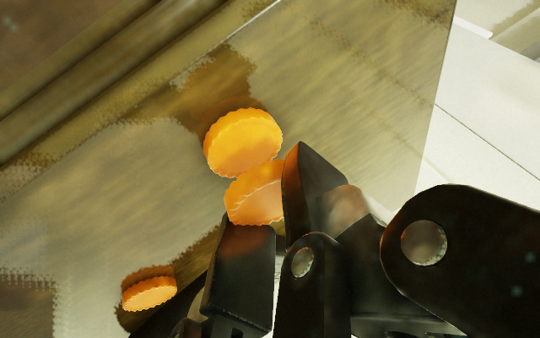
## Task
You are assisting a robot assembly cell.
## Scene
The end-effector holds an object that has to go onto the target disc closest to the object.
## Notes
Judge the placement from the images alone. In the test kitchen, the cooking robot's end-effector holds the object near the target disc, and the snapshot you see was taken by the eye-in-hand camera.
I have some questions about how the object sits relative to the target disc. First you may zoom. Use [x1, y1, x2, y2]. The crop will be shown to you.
[170, 40, 380, 250]
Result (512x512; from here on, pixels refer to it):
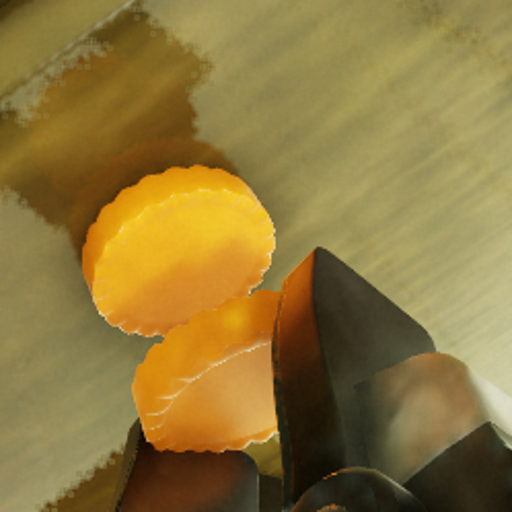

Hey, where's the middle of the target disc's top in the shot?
[188, 271]

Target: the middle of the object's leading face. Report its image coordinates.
[240, 359]

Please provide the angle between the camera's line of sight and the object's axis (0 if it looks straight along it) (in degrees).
61.6

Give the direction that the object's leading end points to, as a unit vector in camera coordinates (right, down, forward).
[-0.35, -0.77, 0.53]

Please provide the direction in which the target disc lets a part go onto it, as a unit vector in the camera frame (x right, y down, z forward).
[-0.41, -0.70, 0.58]

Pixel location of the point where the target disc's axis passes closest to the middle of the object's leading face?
[239, 365]

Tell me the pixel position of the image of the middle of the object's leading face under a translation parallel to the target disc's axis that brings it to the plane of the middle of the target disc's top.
[188, 264]

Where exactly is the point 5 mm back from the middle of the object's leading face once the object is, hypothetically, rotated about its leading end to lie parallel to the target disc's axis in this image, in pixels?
[255, 385]

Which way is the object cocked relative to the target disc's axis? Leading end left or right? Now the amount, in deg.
4.8° right

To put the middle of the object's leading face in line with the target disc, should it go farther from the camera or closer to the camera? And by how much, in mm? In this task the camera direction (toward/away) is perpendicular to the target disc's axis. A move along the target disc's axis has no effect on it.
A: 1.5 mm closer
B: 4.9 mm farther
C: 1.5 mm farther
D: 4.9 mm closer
C

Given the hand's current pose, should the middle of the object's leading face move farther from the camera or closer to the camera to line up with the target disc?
Farther

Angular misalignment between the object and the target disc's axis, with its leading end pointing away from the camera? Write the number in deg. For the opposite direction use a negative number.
-3.7

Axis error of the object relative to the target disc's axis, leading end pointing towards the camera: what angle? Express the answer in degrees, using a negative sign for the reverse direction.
3.7
